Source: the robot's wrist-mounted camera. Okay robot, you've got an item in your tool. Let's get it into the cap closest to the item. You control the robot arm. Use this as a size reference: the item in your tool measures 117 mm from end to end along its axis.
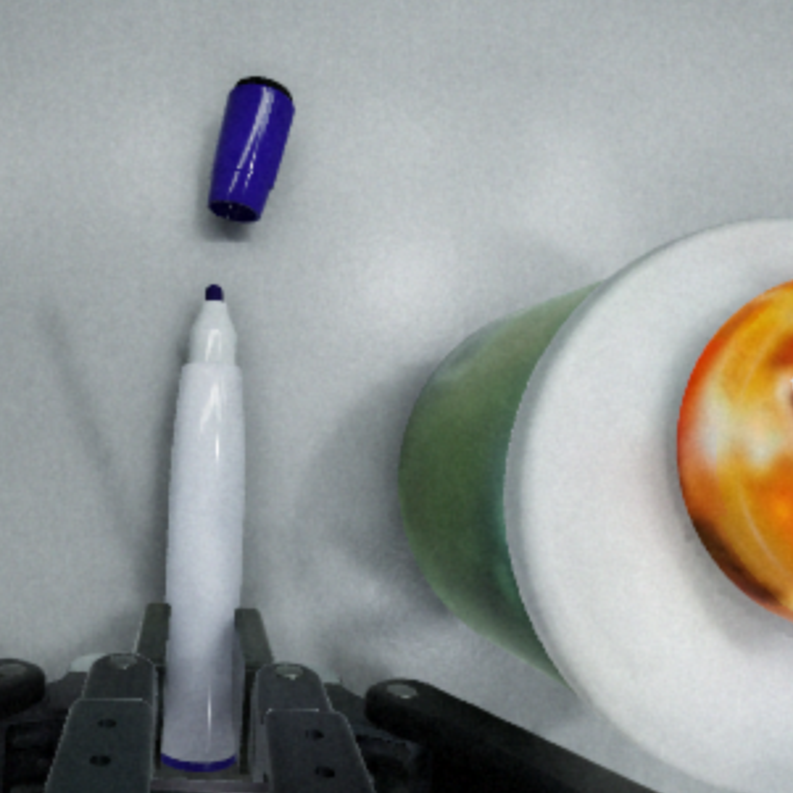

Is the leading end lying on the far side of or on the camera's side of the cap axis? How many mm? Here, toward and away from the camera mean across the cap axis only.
2.1 mm to the far side
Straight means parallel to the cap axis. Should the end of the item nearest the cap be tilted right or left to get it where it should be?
right
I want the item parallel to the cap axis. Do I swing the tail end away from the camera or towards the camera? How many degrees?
5.2 degrees away
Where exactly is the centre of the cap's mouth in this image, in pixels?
[233, 211]
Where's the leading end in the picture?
[213, 285]
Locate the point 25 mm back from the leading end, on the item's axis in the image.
[210, 379]
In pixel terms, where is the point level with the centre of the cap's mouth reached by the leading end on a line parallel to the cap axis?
[232, 214]
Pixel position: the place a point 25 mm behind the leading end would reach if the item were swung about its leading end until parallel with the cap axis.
[190, 377]
